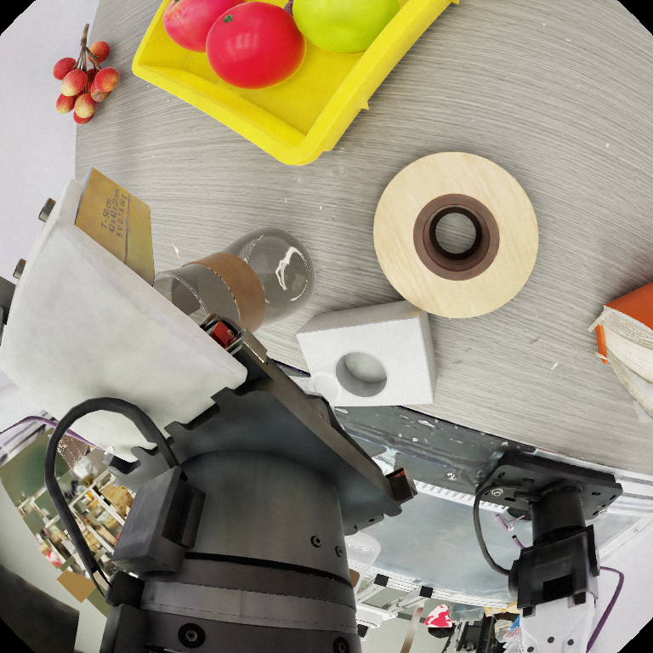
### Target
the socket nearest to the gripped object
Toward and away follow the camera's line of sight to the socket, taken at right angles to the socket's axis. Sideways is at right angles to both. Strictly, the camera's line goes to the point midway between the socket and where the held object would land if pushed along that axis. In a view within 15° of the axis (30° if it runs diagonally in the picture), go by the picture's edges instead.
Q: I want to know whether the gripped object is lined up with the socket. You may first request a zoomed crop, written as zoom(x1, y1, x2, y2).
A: zoom(250, 280, 430, 460)
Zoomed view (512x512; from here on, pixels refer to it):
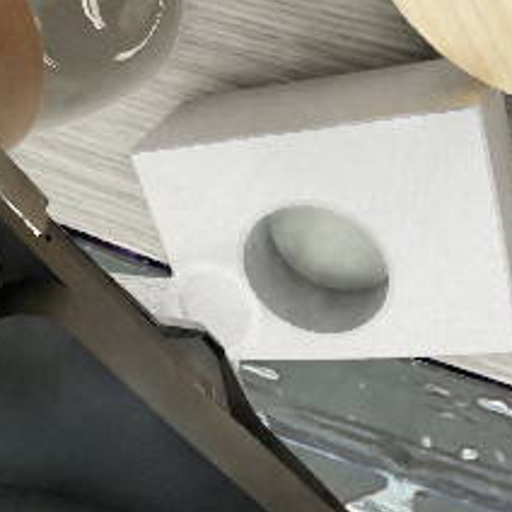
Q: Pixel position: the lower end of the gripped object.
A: (215, 309)
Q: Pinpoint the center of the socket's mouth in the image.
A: (314, 272)
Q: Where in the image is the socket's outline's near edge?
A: (348, 218)
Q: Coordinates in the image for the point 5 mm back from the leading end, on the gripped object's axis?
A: (206, 316)
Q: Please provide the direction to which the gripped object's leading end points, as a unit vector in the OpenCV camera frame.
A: [0.49, -0.26, 0.83]
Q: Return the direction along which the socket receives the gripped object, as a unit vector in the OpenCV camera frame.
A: [0.38, -0.41, 0.83]
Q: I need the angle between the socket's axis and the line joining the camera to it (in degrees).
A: 38 degrees
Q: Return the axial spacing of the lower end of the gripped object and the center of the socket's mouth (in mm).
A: 8 mm
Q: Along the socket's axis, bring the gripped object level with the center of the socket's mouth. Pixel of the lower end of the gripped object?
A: (224, 295)
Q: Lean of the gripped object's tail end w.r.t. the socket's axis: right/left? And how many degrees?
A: left, 10 degrees
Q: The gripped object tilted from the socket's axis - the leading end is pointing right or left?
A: right
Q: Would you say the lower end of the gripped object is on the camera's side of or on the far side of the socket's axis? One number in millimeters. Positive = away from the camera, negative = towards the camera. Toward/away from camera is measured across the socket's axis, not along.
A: +26
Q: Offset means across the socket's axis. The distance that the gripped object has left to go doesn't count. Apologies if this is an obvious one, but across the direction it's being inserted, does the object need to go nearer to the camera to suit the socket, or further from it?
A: nearer
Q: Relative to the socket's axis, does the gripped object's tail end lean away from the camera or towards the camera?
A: towards
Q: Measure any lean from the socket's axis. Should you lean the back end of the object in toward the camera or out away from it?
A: away
